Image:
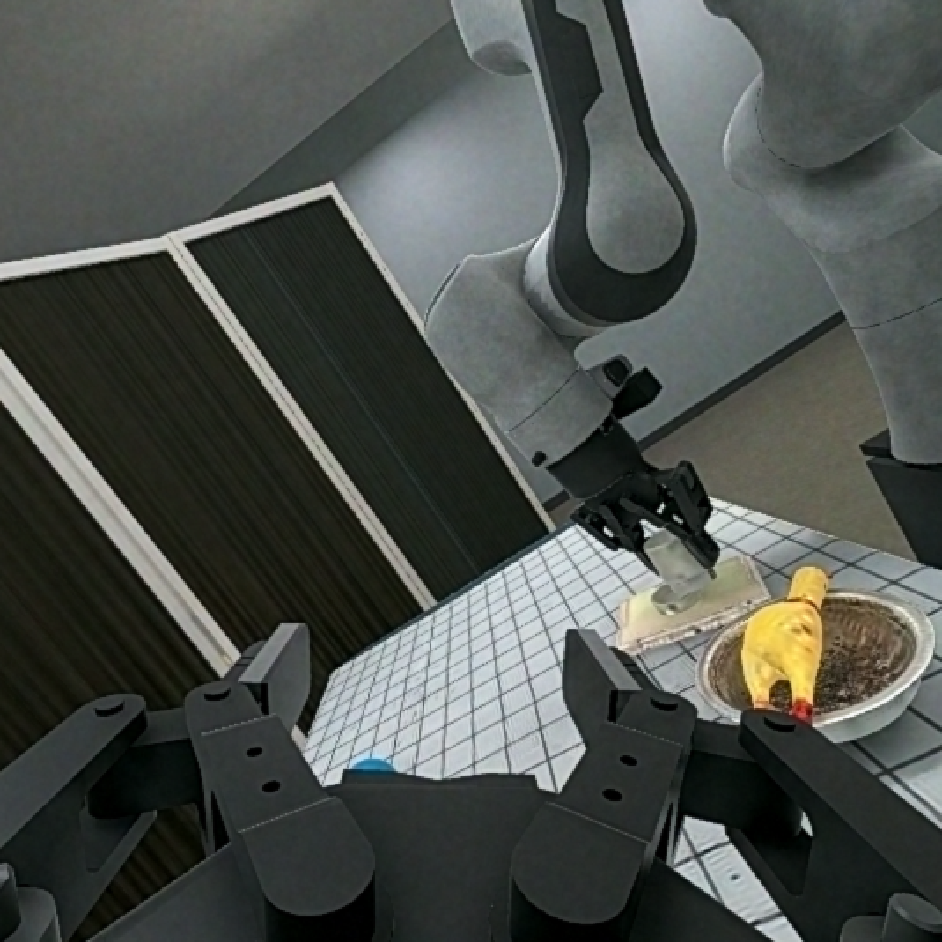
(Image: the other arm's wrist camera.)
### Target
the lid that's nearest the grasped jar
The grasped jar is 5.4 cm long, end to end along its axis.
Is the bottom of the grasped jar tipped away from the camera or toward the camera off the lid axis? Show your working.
If it were straight, the grasped jar would be seen about 63° from end-on
It's seen about 69° from end-on
Its back end leans 69 - 63 = 6° away from the camera, so its bottom points toward the camera
Answer: toward
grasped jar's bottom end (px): (694, 581)
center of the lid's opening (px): (672, 590)
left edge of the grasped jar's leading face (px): (673, 591)
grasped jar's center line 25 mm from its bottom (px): (681, 560)
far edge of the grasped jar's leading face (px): (690, 575)
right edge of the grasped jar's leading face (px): (716, 571)
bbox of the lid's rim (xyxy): [652, 578, 694, 603]
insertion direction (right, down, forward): [0.57, 0.81, 0.15]
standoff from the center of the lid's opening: 7.5 mm
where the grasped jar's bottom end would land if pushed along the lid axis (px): (698, 588)
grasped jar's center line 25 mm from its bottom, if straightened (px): (681, 561)
